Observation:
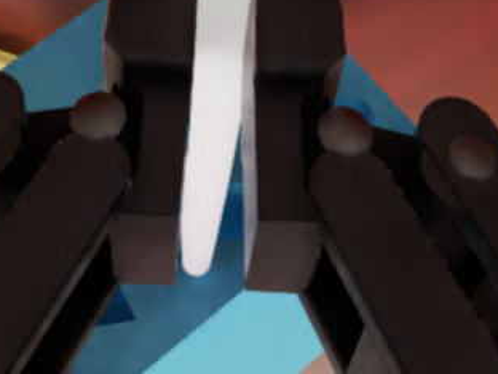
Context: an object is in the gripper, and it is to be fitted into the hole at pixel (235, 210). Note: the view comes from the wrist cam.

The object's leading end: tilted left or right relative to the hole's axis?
Left
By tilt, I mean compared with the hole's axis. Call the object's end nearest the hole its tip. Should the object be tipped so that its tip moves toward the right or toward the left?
Its tip should move toward the right.
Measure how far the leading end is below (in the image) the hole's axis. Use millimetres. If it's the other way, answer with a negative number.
7.6
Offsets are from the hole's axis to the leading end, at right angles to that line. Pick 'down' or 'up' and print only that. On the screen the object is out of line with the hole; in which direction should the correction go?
up
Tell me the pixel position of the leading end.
[196, 264]
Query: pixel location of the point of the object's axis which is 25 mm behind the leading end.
[203, 190]
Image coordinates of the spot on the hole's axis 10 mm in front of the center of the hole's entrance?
[218, 181]
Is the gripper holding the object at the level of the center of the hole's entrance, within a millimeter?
Yes
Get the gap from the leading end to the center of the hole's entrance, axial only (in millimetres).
0.4
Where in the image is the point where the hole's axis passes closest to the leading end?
[235, 209]
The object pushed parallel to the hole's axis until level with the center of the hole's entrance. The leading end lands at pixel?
[197, 265]
